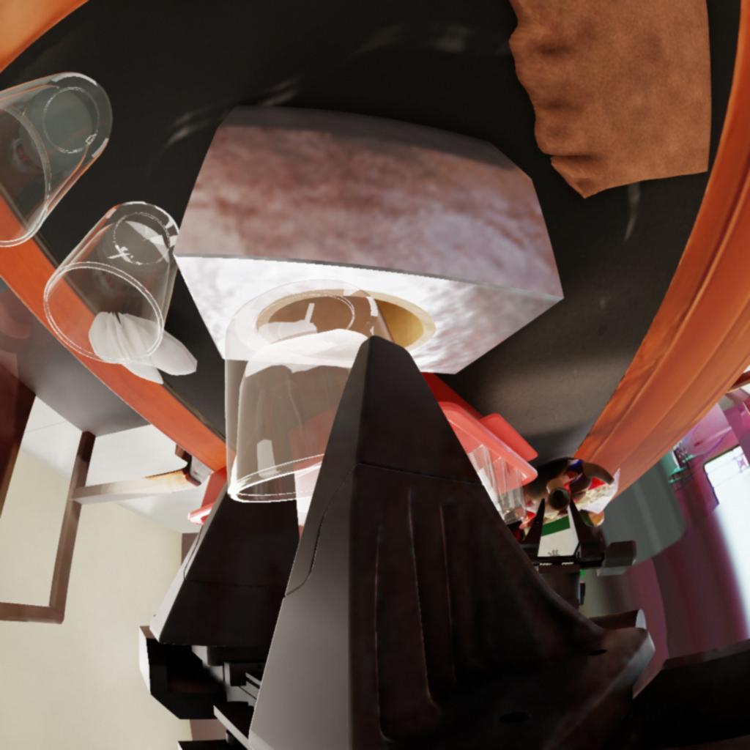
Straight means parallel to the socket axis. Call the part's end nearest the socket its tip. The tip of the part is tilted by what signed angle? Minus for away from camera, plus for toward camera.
-7.8°

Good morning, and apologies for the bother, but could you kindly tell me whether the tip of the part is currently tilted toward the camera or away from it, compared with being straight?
Away

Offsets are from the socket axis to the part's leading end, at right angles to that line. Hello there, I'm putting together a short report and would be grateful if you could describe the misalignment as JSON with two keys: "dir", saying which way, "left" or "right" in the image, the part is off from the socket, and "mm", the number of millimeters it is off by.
{"dir": "left", "mm": 13}

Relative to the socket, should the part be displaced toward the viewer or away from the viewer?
Away from the viewer

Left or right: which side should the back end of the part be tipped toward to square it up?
Left

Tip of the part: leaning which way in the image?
Left
